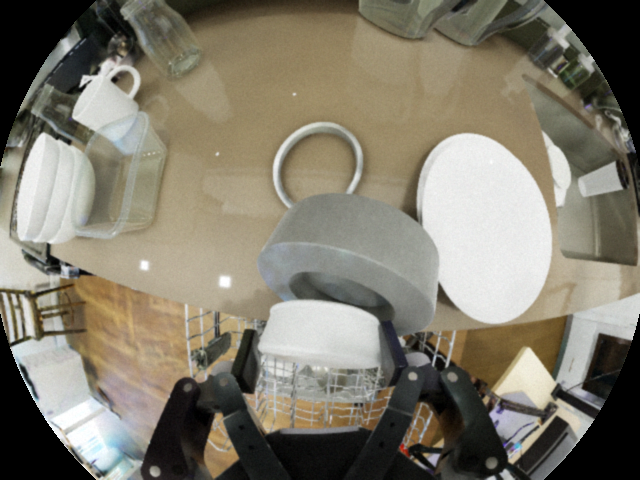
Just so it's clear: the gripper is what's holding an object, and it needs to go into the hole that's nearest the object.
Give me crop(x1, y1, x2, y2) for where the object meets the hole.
crop(240, 140, 470, 370)
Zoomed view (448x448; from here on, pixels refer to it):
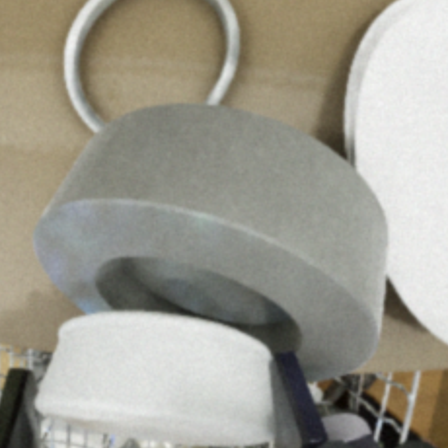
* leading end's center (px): (165,347)
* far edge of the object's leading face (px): (157,370)
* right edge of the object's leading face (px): (264,358)
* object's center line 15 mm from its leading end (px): (158,391)
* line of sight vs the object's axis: 73°
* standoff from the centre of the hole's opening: 13 mm
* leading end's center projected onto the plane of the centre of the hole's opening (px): (178,313)
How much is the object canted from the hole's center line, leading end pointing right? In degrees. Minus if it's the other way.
-13
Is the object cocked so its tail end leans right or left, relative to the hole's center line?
right
